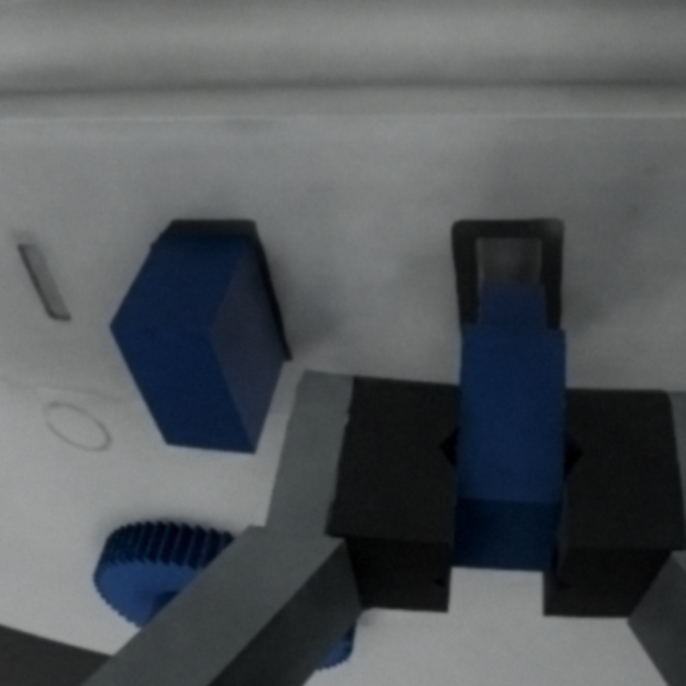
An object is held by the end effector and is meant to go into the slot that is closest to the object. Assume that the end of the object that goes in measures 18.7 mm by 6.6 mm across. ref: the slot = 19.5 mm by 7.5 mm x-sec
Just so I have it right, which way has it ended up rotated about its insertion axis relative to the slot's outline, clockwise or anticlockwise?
Clockwise
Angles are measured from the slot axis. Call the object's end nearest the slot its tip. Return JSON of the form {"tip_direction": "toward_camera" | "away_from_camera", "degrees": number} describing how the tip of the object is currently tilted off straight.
{"tip_direction": "away_from_camera", "degrees": 9}
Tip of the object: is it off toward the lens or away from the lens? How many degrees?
Away from the lens, 9°
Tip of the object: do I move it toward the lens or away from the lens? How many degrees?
Toward the lens, 9°
